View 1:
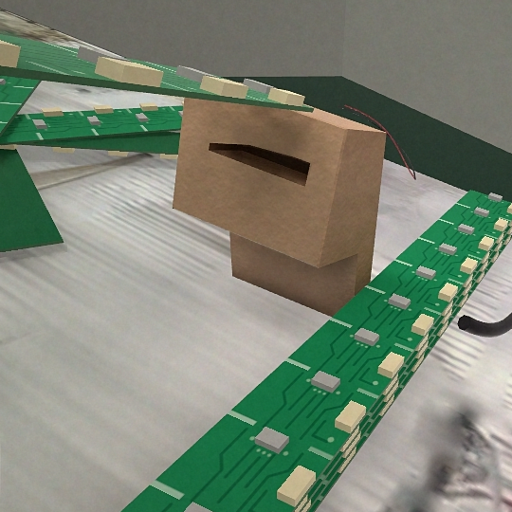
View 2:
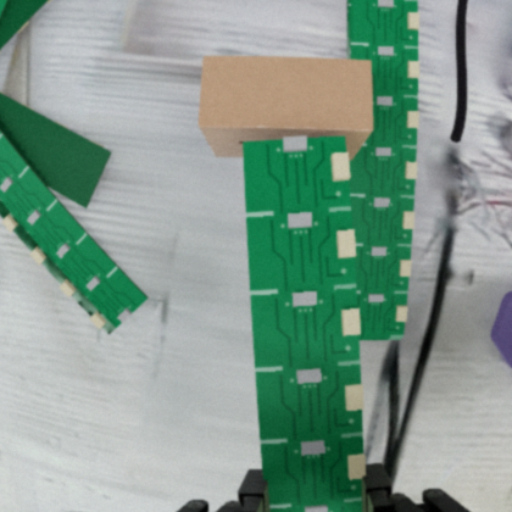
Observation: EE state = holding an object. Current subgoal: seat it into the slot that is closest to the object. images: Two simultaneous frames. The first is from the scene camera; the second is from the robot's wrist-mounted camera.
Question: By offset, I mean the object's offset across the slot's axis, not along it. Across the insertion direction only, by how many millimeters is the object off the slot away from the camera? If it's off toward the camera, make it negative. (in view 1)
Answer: -5.5 mm

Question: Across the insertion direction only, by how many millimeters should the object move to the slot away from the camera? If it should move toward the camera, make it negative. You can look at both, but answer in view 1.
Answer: +5.5 mm

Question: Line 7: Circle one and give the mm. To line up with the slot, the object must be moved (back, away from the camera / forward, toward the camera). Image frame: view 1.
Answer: Back, away from the camera, 5.5 mm

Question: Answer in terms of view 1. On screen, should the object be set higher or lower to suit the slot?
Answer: lower

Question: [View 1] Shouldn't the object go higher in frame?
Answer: No

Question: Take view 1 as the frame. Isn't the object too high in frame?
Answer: Yes

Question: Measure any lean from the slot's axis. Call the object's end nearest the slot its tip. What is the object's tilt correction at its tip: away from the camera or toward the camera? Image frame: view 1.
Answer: The tip needs 5° toward the camera.

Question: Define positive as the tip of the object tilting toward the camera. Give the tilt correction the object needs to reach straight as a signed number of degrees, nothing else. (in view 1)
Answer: 5

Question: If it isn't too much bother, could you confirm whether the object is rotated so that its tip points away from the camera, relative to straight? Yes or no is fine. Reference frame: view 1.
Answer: Yes
